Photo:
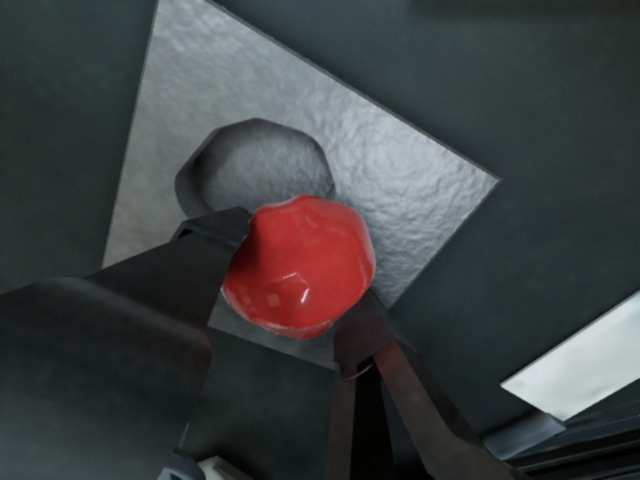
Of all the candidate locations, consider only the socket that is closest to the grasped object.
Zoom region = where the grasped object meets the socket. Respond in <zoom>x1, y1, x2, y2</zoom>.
<zoom>60, 40, 430, 410</zoom>
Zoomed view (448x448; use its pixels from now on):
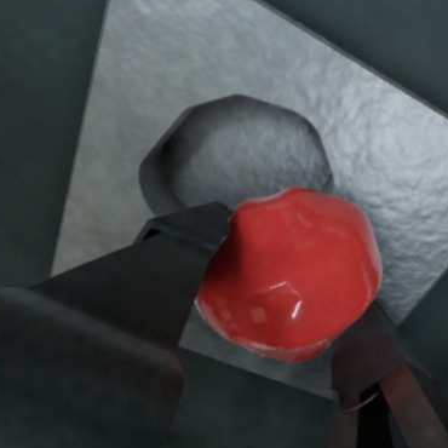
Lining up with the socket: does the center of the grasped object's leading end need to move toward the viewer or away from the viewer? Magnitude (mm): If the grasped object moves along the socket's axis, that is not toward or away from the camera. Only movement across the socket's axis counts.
toward, 16.2 mm
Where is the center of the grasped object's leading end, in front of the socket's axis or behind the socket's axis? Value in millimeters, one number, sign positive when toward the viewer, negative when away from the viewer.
-16.2
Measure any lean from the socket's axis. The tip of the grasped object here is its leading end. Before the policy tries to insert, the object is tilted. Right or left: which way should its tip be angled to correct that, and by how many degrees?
Right, 6 degrees
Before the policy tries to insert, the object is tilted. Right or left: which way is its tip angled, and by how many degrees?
Left, 6 degrees
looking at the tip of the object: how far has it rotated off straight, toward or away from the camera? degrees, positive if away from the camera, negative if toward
+3°
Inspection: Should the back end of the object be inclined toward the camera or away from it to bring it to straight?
The back end should be inclined 3° away from the camera.
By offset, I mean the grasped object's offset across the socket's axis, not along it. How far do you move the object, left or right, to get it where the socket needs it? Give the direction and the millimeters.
18.9 mm left
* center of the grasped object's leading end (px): (290,272)
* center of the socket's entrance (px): (241,196)
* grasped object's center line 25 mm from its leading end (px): (295,331)
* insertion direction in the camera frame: [0.00, -0.51, 0.86]
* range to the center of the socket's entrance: 10.8 cm
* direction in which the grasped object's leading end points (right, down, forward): [-0.10, -0.49, 0.87]
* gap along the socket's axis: 8.5 mm
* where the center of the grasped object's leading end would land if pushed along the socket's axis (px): (292,256)
